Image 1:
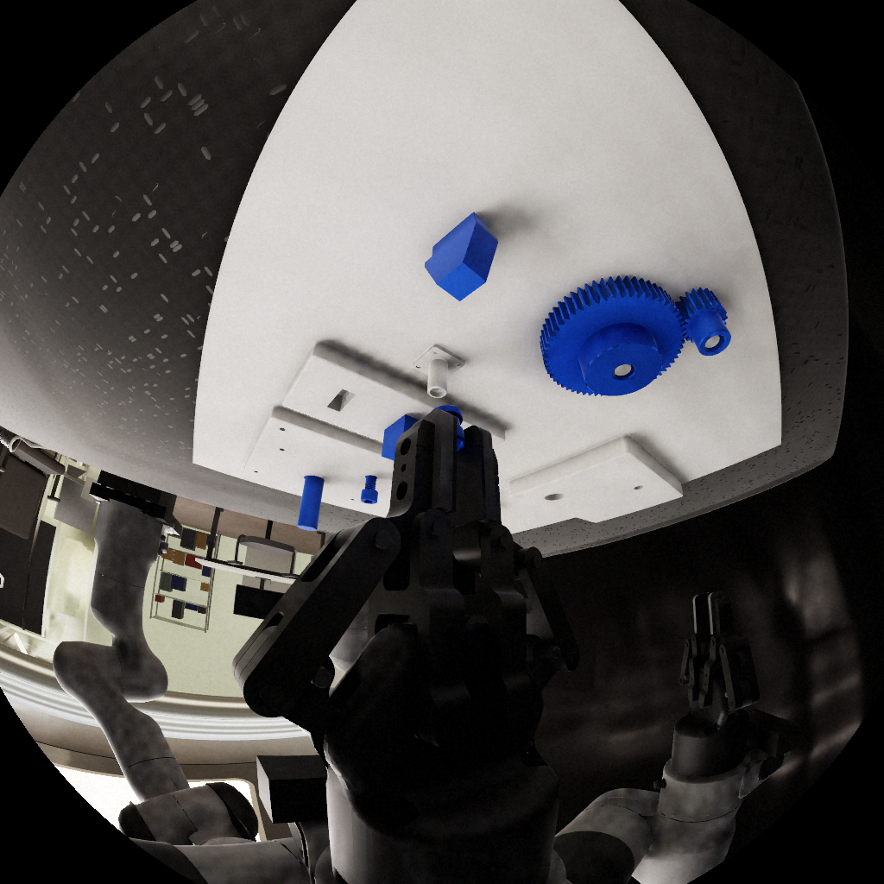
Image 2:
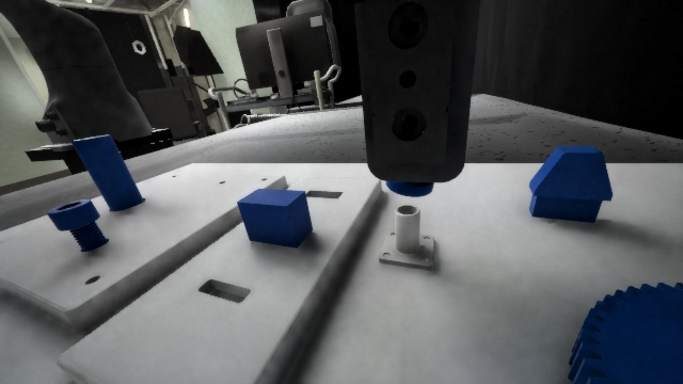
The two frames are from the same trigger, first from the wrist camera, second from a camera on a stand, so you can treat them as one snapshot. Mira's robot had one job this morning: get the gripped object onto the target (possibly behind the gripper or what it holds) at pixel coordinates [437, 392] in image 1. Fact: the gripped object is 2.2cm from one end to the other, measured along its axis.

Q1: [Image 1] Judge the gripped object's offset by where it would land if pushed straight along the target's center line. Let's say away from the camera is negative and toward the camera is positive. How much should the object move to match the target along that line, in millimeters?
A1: +1.6 mm
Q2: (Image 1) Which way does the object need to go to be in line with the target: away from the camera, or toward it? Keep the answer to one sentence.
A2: It needs to go toward the camera.
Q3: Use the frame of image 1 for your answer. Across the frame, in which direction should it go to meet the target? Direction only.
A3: left
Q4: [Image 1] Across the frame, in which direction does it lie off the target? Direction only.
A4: right
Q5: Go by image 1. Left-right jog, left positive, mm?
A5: 3.6 mm
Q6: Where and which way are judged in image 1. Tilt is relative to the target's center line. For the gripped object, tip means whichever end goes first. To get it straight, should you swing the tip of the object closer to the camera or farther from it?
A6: closer
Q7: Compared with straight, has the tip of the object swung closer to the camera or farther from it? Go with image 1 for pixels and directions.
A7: farther
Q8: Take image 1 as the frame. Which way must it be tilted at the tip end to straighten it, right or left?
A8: right
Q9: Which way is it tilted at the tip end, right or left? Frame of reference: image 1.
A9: left
